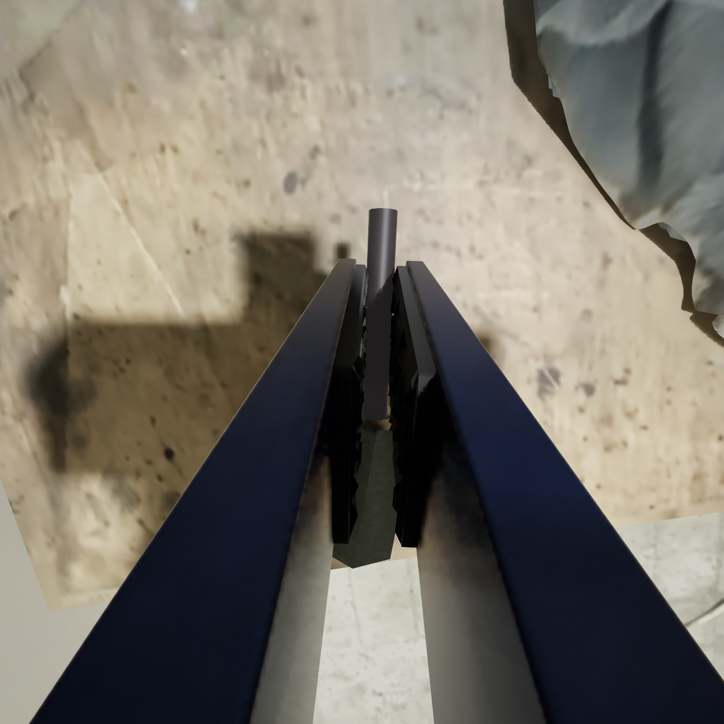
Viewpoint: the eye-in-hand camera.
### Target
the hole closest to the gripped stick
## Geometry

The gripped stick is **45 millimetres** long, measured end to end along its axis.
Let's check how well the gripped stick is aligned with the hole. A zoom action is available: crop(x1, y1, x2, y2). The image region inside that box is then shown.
crop(280, 300, 470, 490)
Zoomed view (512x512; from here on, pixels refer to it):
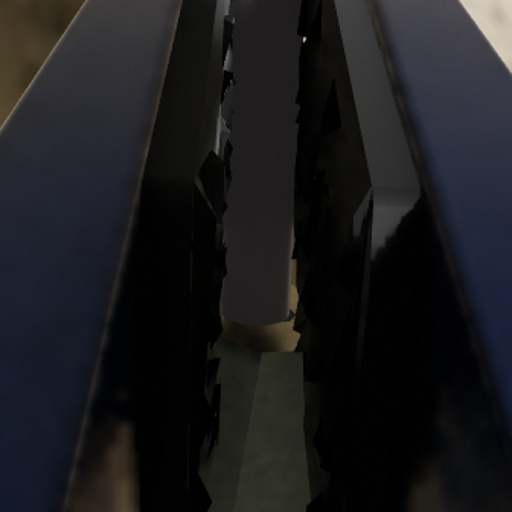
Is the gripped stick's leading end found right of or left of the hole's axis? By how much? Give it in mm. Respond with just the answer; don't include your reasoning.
Left, 0.4 mm
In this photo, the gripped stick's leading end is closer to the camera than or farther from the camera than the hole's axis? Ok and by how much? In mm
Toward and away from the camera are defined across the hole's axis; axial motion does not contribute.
Closer, 4.5 mm
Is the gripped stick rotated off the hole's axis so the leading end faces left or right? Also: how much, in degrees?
Right, 7°
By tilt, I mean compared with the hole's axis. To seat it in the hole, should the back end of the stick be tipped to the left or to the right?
right
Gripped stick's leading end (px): (254, 313)
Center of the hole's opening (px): (259, 309)
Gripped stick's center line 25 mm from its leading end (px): (267, 20)
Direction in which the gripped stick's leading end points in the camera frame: [-0.03, 0.98, 0.21]
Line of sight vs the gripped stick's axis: 70°
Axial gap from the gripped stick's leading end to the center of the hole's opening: 1.1 mm
